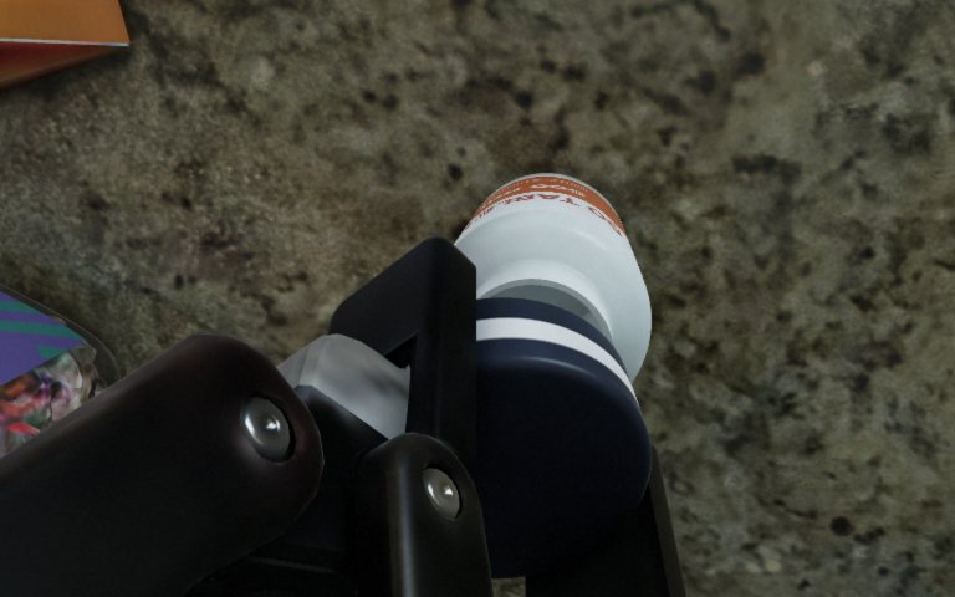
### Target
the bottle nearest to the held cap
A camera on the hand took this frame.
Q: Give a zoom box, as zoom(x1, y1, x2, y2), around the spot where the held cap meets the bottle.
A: zoom(170, 7, 760, 597)
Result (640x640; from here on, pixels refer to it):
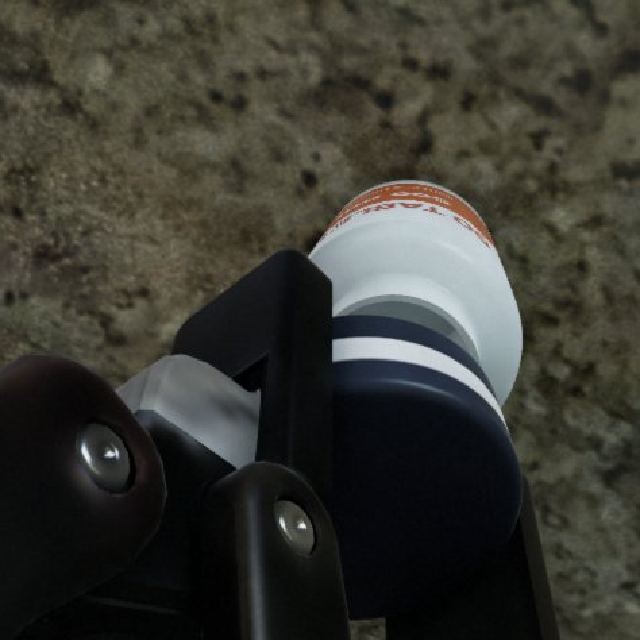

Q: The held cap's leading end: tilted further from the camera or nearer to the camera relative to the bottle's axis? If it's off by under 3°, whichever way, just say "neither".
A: Nearer

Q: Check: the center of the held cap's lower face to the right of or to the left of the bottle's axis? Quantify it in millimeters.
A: Left, 4.8 mm

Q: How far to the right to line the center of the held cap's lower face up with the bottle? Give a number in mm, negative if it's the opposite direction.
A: 4.8

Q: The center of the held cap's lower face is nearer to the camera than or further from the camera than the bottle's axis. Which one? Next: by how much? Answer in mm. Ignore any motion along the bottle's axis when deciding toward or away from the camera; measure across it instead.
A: Nearer, 5.2 mm

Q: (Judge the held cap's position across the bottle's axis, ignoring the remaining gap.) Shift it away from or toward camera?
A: Away

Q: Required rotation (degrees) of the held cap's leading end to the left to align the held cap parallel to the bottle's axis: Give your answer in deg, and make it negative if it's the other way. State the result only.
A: -12

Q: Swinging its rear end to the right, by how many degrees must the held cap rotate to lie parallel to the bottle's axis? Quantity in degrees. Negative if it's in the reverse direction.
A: -12
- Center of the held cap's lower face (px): [351, 438]
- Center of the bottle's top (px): [393, 379]
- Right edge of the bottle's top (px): [480, 394]
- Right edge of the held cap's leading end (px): [495, 444]
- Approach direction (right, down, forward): [0.10, -0.25, 0.96]
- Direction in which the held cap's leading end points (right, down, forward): [-0.07, -0.53, 0.84]
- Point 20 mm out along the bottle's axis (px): [388, 420]
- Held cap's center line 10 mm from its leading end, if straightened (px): [344, 470]
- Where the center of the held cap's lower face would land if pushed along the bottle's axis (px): [371, 347]
